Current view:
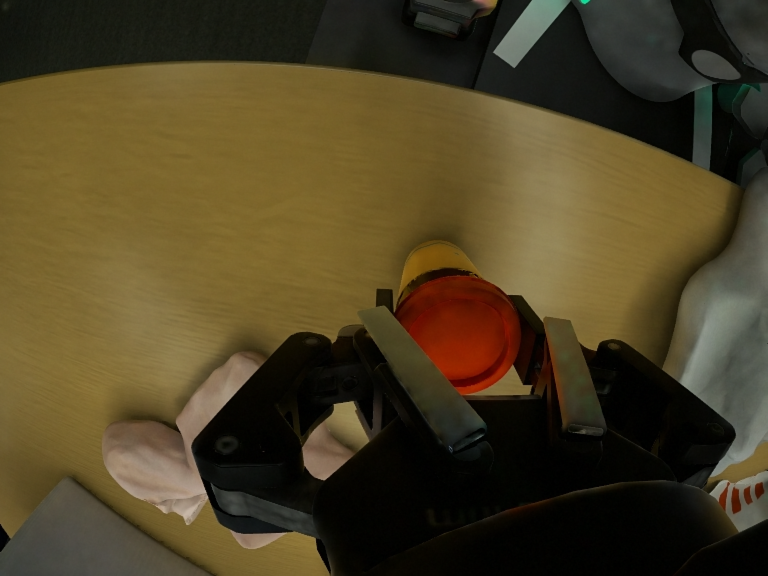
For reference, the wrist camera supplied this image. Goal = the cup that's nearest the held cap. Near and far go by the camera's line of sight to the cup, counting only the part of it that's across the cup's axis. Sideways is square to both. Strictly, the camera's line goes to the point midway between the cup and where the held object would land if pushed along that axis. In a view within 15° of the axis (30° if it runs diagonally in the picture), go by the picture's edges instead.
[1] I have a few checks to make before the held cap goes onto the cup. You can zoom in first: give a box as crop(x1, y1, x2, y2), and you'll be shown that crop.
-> crop(330, 230, 550, 450)
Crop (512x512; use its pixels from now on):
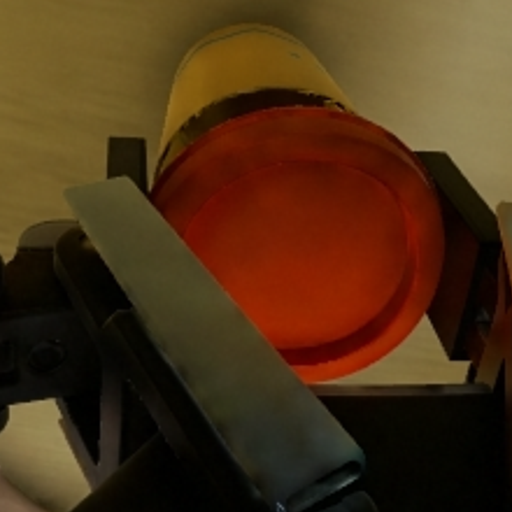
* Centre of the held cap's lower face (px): (291, 247)
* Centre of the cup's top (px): (274, 199)
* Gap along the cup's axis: 1.91 cm
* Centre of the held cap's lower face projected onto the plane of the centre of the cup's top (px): (274, 200)
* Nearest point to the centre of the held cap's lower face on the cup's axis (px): (291, 245)
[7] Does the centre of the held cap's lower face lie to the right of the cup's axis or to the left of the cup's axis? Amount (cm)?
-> 0.02 cm left
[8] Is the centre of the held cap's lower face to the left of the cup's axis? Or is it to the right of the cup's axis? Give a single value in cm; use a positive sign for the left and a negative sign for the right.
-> 0.02
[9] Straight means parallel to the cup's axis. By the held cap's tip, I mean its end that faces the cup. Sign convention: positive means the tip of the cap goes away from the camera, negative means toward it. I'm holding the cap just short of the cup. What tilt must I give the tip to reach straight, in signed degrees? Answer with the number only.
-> 5
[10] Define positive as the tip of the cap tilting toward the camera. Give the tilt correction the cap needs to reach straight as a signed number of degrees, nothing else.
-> -5
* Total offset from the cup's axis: 0.03 cm
